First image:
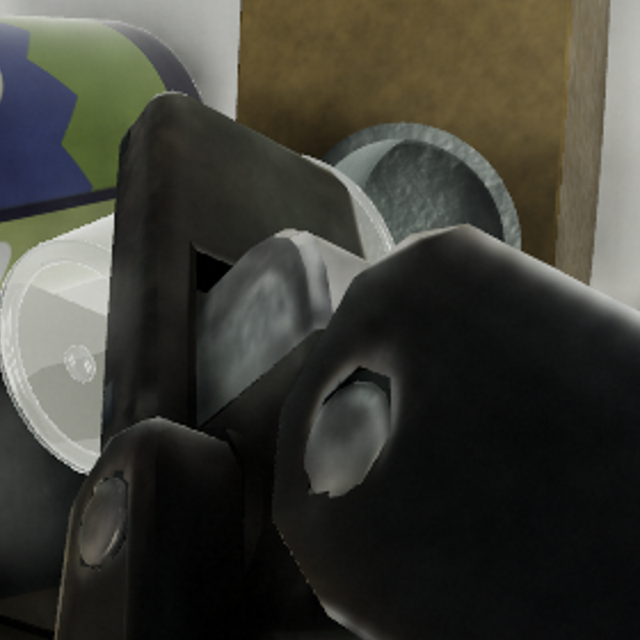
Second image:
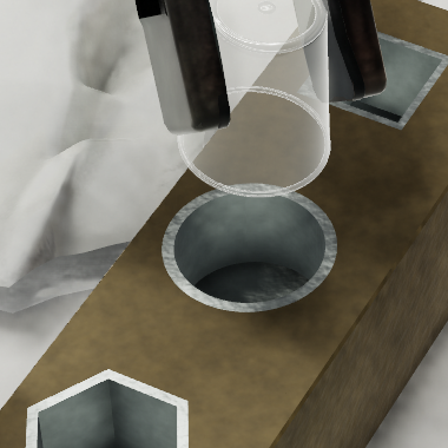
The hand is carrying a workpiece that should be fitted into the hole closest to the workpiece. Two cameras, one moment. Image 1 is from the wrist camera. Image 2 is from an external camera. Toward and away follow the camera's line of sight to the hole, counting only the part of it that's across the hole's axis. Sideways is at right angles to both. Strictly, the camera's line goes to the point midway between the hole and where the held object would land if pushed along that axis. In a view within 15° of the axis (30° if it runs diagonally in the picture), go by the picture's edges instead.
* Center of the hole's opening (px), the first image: (402, 244)
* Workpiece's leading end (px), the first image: (287, 276)
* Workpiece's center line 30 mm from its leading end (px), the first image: (101, 354)
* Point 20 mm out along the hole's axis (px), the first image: (345, 273)
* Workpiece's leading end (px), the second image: (254, 142)
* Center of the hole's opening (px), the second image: (249, 246)
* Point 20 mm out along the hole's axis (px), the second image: (245, 172)
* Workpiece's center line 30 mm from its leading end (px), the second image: (265, 19)
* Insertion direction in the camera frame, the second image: [-0.01, 0.68, 0.74]
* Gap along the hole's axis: 30 mm
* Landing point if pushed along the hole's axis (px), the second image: (259, 255)
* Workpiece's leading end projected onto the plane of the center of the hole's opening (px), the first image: (384, 233)
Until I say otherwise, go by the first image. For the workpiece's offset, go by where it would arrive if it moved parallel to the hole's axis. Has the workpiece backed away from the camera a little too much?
Yes
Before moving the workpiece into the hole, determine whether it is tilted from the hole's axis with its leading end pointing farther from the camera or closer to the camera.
Closer
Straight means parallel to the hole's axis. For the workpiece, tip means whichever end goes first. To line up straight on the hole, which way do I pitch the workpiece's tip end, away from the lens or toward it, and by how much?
Away from the lens, 6°
